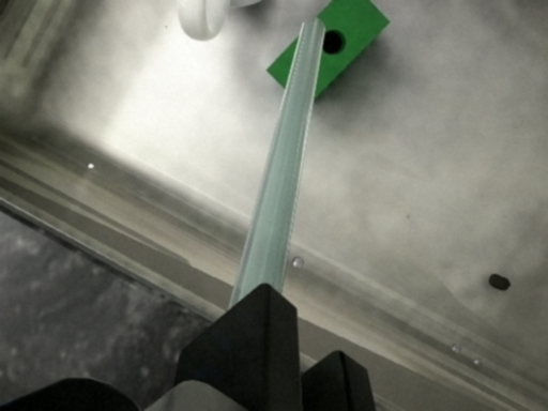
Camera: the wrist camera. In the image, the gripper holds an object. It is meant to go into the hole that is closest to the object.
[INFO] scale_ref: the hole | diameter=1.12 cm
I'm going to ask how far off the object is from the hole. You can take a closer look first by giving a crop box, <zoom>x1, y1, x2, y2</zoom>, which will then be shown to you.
<zoom>270, 0, 380, 110</zoom>
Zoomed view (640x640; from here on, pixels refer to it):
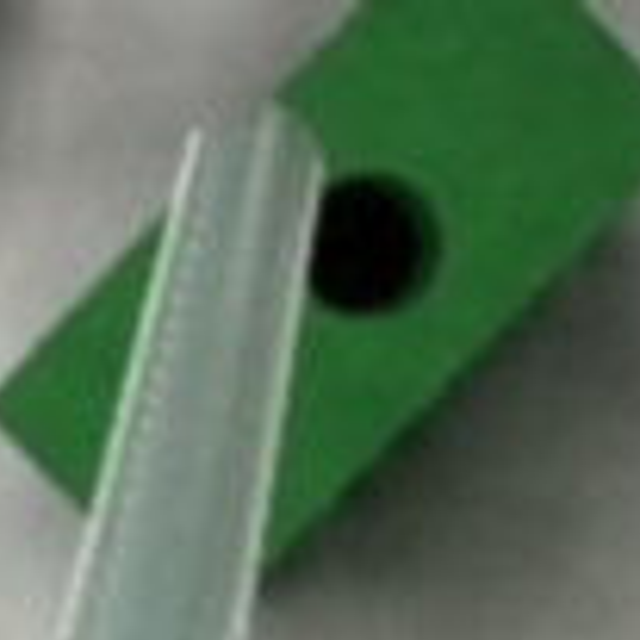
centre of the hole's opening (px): [370, 246]
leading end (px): [253, 167]
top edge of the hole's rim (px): [371, 172]
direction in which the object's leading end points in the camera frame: [0.12, -0.54, 0.83]
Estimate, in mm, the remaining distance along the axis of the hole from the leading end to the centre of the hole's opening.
Can't tell exactly from nearly end-on: roughly 15 to 46 mm. A look from the side would help.
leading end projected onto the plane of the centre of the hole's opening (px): [253, 173]
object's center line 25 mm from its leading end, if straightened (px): [254, 157]
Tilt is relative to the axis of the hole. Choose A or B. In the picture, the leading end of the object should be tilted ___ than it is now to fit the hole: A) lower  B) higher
A
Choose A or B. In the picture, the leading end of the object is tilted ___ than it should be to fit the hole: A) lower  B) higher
B
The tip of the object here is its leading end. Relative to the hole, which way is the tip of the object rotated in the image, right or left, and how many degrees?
Right, 4 degrees
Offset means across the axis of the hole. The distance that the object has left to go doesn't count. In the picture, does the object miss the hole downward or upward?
It misses upward in the picture.
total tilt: 19 deg
